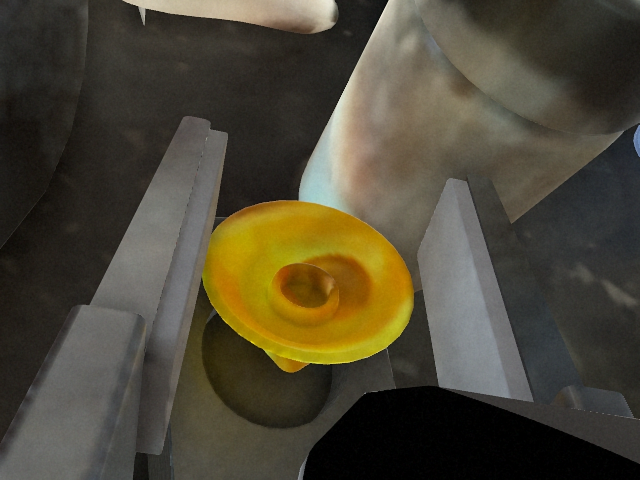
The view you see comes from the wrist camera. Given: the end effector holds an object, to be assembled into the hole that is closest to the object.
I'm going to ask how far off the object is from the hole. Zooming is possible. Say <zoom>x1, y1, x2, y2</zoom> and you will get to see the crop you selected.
<zoom>140, 140, 480, 480</zoom>
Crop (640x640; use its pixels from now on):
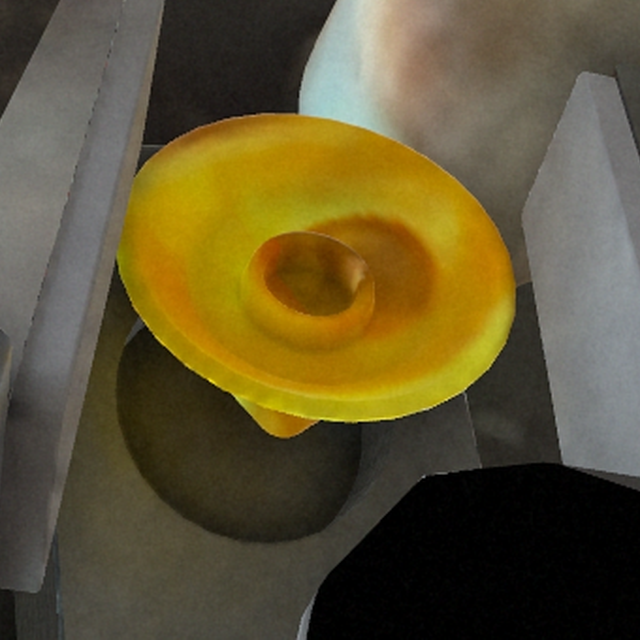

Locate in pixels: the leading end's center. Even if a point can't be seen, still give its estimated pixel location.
(286, 361)

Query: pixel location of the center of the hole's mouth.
(260, 396)

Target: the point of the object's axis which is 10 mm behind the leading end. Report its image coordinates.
(306, 296)

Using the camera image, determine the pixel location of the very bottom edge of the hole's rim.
(255, 543)

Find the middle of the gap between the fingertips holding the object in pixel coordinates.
(355, 106)

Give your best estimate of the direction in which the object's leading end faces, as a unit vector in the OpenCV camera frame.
[-0.22, 0.71, 0.67]

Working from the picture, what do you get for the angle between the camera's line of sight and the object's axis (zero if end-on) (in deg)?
40

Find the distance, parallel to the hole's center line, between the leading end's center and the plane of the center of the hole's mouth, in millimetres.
4.7 mm

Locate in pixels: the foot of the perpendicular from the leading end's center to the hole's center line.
(273, 381)

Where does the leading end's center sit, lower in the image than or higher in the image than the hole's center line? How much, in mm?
2.2 mm higher

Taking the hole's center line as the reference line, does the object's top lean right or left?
left

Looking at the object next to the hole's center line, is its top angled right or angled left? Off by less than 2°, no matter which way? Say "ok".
left

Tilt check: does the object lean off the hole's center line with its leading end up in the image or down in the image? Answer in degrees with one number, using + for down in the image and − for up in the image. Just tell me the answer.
18

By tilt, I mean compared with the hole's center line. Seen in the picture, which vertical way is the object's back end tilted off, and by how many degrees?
Up, 18°
